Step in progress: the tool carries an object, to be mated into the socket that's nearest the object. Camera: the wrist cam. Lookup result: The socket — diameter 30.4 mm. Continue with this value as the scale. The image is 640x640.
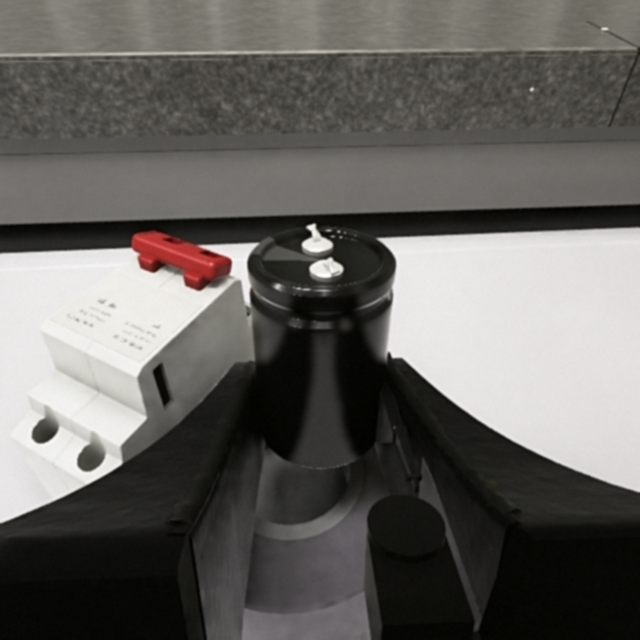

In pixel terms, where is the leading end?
(320, 424)
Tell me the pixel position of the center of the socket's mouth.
(291, 467)
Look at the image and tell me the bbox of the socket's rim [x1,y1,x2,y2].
[232, 419, 349, 524]
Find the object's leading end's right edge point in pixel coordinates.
(379, 423)
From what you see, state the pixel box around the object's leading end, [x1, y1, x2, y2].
[260, 385, 379, 472]
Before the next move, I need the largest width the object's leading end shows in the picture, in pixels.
119 px
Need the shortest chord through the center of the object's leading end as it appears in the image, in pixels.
86 px
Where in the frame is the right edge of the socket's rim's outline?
(349, 465)
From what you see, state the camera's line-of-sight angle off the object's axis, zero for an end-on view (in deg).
44.5 degrees
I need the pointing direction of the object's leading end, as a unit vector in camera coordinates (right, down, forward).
[-0.01, 0.83, 0.56]
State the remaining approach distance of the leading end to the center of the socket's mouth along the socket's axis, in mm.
18.6 mm
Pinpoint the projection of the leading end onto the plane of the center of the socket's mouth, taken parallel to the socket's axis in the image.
(319, 466)
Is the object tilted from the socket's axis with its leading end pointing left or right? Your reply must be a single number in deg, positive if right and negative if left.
-0.2
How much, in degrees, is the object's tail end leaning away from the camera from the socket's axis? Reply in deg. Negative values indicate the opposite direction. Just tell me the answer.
9.0
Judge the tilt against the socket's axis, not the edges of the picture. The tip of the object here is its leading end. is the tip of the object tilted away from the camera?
no
